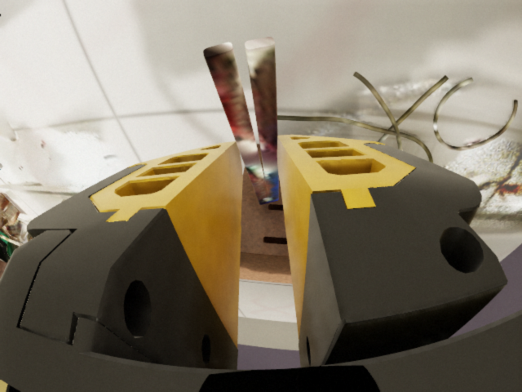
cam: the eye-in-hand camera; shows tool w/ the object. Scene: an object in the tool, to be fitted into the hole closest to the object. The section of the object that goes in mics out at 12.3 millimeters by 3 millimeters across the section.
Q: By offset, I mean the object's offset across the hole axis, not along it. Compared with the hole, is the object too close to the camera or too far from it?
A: Too far

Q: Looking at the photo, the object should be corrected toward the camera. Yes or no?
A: Yes

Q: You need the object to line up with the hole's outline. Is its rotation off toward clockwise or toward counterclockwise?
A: It's off toward counterclockwise.

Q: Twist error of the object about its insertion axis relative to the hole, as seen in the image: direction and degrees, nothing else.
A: counterclockwise 19°

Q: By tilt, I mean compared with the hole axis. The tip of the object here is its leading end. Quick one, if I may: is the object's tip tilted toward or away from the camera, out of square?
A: Away

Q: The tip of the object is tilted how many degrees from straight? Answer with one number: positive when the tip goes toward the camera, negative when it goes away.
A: -19°

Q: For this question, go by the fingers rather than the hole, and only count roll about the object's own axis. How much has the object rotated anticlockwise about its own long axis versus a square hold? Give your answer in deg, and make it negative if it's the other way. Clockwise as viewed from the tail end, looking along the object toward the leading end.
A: 10

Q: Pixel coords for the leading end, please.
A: [268, 200]

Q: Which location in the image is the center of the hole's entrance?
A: [279, 207]

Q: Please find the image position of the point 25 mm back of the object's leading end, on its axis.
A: [265, 184]

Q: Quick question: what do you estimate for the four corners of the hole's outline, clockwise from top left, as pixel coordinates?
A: [268, 204], [291, 205], [291, 210], [267, 209]

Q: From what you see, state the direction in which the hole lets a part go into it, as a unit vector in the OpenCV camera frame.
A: [0.09, 0.61, 0.79]

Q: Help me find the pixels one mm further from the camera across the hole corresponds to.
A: 1.5

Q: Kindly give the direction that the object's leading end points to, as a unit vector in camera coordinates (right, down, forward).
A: [0.08, 0.31, 0.95]

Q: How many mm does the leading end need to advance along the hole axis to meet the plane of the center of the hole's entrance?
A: 5 mm

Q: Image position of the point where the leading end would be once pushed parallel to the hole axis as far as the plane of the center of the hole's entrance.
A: [269, 205]

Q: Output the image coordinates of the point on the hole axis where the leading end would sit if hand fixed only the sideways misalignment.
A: [279, 202]
